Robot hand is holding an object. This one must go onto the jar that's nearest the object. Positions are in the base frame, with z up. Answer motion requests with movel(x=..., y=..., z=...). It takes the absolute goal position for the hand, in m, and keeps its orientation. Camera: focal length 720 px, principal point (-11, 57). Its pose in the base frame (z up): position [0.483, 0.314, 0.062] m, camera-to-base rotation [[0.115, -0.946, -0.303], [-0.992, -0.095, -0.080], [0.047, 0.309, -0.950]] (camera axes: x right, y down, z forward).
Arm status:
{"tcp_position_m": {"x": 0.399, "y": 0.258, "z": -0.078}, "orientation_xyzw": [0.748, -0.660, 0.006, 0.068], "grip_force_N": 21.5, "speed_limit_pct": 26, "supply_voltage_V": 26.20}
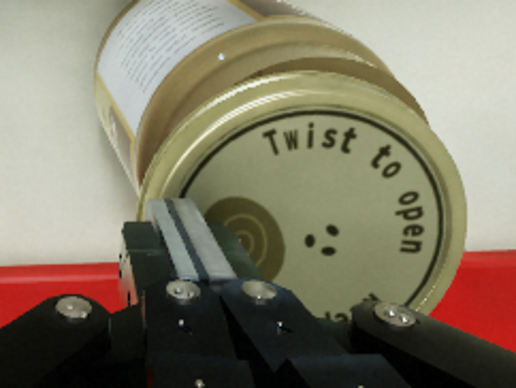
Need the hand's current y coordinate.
0.258 m

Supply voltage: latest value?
26.20 V

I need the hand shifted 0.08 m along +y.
movel(x=0.399, y=0.338, z=-0.078)
